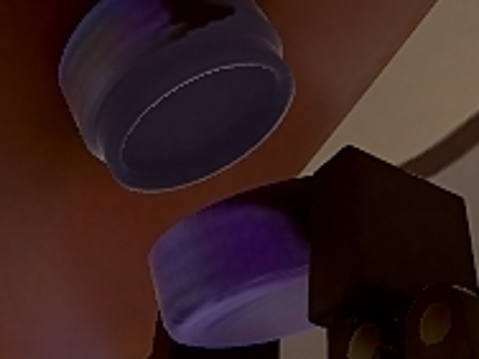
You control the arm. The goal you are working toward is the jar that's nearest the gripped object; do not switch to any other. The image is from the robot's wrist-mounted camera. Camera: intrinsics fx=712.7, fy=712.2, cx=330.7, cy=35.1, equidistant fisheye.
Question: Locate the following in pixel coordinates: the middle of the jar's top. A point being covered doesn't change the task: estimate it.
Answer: (205,130)
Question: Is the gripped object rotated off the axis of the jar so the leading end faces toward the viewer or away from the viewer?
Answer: away
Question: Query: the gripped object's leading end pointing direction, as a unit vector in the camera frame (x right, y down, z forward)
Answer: [-0.31, -0.77, 0.55]
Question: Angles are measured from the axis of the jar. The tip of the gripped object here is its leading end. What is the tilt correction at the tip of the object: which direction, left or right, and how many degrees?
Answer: Left, 14°
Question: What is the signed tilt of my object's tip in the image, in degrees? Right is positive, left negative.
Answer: 14°
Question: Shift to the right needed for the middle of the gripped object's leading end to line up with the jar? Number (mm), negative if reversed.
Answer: -0.4
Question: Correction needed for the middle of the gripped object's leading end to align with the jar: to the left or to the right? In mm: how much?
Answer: left, 0.4 mm
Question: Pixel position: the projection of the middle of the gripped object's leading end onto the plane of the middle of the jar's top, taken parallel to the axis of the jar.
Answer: (207,128)
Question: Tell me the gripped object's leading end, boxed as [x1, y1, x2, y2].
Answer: [148, 173, 394, 284]
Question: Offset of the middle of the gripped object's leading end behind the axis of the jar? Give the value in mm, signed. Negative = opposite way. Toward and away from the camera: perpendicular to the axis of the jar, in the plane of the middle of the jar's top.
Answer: -0.1
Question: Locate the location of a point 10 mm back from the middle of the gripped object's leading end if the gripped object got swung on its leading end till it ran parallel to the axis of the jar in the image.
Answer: (313,295)
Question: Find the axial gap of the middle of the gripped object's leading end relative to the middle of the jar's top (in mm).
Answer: 19.8 mm
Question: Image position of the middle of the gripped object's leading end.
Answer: (274,236)
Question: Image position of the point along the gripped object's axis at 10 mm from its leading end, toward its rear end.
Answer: (295,303)
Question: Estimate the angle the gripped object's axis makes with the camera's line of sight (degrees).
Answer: 70°
